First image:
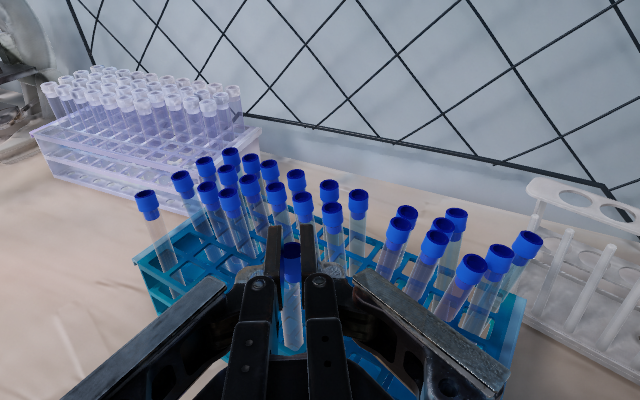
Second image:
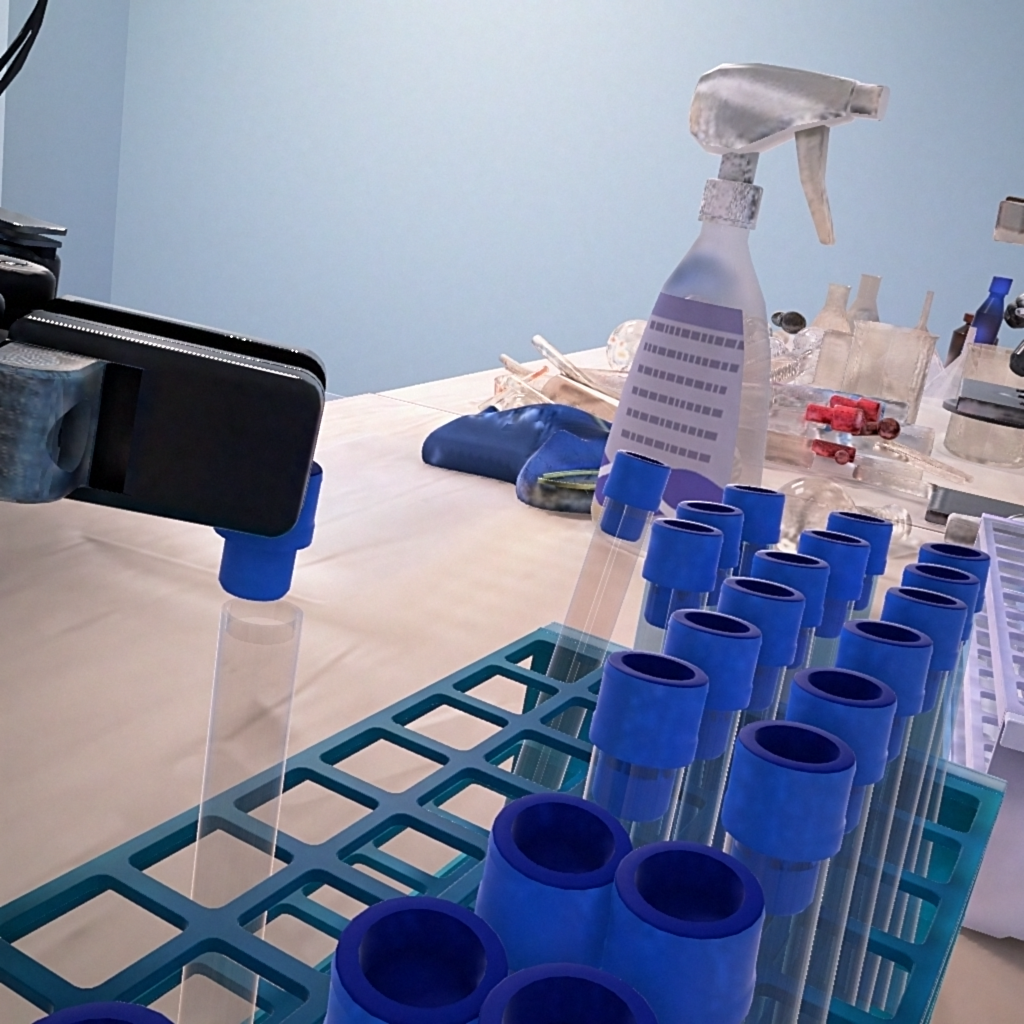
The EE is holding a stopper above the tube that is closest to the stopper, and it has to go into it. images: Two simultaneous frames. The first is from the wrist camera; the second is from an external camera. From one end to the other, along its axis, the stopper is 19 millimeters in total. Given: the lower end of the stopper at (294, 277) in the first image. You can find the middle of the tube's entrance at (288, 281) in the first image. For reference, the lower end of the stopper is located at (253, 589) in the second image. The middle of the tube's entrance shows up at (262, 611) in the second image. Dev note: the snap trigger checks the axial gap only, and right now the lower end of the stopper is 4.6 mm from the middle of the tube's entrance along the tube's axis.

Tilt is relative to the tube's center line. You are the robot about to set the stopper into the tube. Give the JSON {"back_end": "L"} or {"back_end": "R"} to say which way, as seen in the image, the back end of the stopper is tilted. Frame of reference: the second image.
{"back_end": "R"}
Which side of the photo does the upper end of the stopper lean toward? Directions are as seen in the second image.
The right.
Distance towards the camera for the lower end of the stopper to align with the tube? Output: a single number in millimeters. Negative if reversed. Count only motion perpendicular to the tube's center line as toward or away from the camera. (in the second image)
-3.4
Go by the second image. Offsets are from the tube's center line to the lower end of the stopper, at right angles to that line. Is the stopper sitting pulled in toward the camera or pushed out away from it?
Pulled in toward the camera, 3.4 mm.
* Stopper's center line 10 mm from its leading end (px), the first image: (293, 263)
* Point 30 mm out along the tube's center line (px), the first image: (284, 240)
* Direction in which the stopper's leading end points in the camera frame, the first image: [0.02, 0.84, 0.55]
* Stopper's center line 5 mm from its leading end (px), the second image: (259, 556)
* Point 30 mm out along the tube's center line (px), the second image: (284, 409)
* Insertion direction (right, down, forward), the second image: [-0.16, 0.95, 0.27]
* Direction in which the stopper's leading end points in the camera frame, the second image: [-0.22, 0.94, 0.26]
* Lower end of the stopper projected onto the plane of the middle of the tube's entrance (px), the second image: (250, 619)
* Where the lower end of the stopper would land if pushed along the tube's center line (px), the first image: (294, 283)
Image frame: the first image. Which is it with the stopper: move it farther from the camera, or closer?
Move it farther from the camera, 1.7 mm.
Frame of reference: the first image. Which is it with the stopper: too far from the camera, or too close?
Too close to the camera, 1.7 mm.
